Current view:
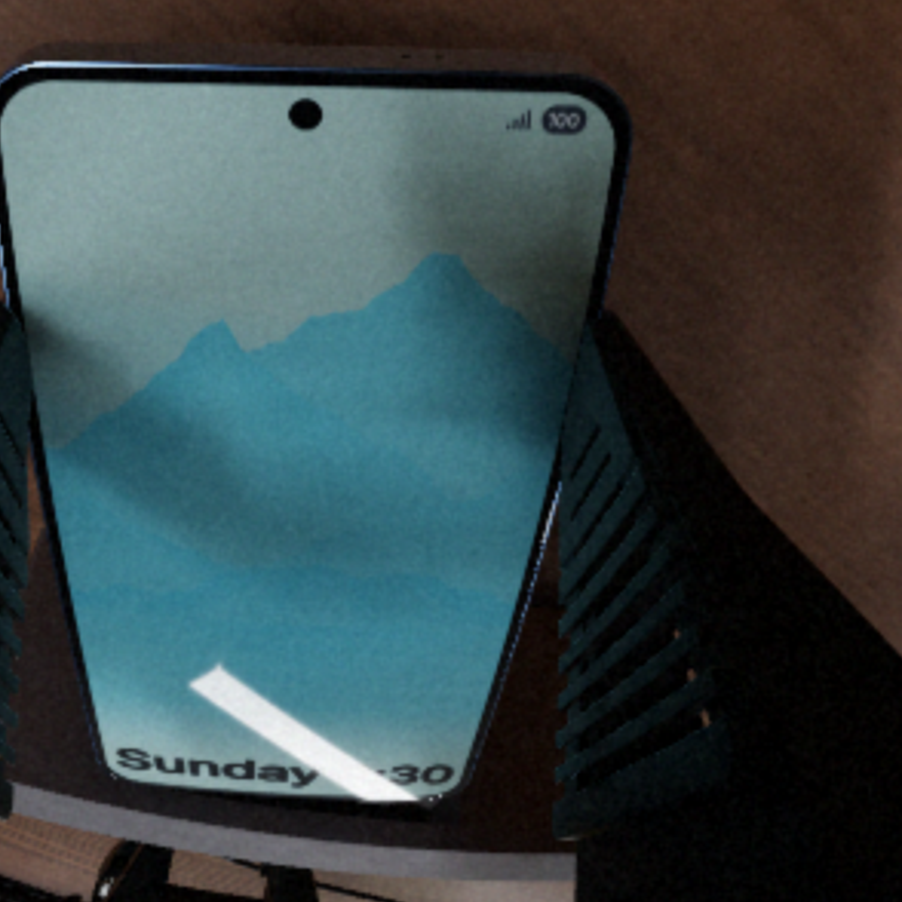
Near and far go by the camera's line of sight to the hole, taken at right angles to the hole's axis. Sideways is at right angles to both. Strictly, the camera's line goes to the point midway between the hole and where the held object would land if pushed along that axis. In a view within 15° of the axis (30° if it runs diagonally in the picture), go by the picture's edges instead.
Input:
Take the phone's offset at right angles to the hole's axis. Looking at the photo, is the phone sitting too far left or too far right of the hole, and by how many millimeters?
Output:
Too far left, 1.1 mm

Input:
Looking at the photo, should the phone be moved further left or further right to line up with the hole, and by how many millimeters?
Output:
Further right, 1.1 mm

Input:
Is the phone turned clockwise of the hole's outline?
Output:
No.

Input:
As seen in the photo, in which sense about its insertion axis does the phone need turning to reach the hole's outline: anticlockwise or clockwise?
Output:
clockwise

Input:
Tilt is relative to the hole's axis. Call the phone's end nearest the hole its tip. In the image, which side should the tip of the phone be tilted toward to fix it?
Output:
Left

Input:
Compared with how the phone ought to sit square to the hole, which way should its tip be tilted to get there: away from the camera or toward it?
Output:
Away from the camera

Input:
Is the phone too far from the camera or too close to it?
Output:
Too close to the camera, by 3.0 mm.

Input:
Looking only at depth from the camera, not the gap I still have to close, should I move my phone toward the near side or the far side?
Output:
Toward the far side.
